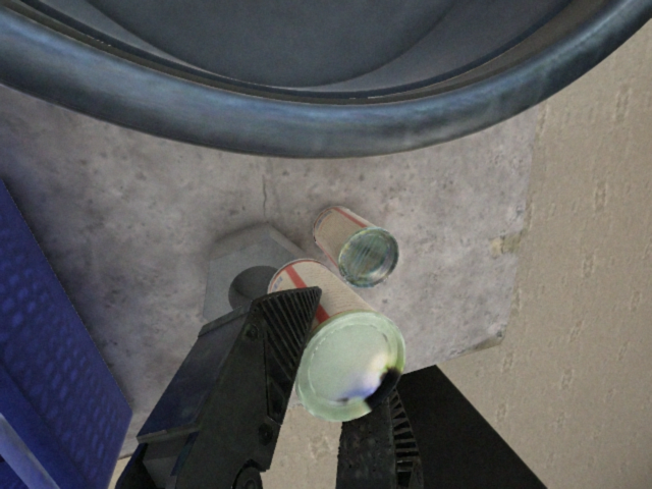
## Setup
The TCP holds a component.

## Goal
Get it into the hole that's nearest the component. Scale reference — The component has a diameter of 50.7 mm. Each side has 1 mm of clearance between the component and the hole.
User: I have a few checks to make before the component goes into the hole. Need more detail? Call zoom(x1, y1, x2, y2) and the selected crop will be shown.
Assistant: zoom(50, 110, 380, 440)
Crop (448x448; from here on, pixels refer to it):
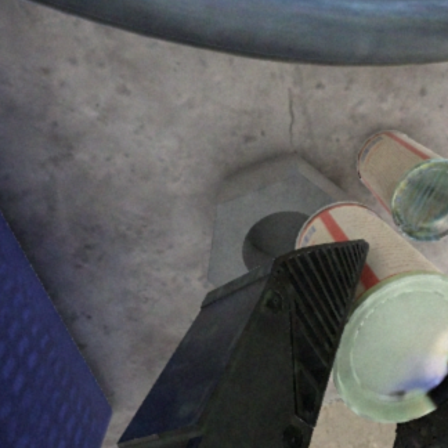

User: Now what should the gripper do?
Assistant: Tilt the component's rear end 4° left and 6° away from the camera, pivoting on its leading end. Shift the component 31 mm left and 15 mm away from the camera. Then push it straight in.
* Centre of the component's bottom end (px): (343, 248)
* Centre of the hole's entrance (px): (286, 249)
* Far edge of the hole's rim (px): (296, 284)
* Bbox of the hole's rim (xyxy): [242, 210, 328, 286]
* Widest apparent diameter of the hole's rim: 87 px
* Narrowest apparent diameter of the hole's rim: 74 px
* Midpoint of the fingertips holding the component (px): (394, 275)
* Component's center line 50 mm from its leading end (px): (374, 293)
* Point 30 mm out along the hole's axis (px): (289, 275)
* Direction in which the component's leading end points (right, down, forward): [-0.32, -0.20, 0.93]
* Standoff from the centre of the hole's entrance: 44 mm
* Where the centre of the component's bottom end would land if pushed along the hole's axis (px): (330, 215)
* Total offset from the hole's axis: 35 mm
